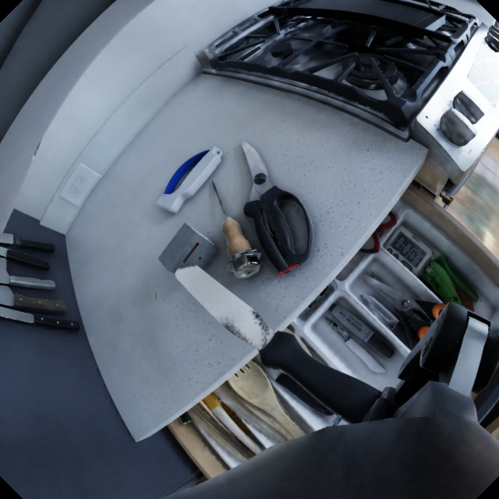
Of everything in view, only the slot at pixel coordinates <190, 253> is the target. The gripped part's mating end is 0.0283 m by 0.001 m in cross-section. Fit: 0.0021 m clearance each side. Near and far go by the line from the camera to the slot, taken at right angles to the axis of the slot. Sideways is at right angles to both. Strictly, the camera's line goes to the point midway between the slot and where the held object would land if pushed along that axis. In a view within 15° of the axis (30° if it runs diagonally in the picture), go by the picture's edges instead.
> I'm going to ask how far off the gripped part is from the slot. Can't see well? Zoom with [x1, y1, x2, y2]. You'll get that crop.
[130, 210, 260, 340]
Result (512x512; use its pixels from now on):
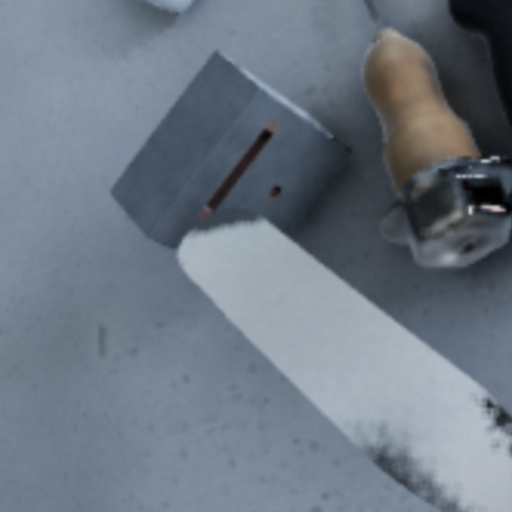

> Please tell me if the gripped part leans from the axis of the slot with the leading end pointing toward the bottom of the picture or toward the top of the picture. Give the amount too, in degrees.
down, 4 deg

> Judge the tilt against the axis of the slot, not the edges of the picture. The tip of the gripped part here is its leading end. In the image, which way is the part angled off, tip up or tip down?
Tip down

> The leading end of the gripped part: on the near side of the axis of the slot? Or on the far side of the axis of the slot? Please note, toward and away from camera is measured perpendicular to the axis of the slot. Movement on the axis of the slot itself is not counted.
near side

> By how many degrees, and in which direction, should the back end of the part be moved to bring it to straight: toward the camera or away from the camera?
13°, away from the camera

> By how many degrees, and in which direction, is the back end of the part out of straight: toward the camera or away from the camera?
13°, toward the camera

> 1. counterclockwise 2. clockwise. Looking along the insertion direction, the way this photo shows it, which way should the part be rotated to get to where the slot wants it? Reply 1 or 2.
1

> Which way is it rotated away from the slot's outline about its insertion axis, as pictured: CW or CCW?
CW
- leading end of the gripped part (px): [200, 223]
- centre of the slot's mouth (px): [238, 171]
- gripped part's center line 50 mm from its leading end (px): [287, 300]
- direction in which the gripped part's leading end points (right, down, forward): [-0.67, -0.36, 0.65]
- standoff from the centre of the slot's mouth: 0.76 cm
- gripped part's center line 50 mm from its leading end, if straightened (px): [298, 326]
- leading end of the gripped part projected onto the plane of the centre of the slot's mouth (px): [188, 209]
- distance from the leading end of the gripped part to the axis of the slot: 2.03 cm
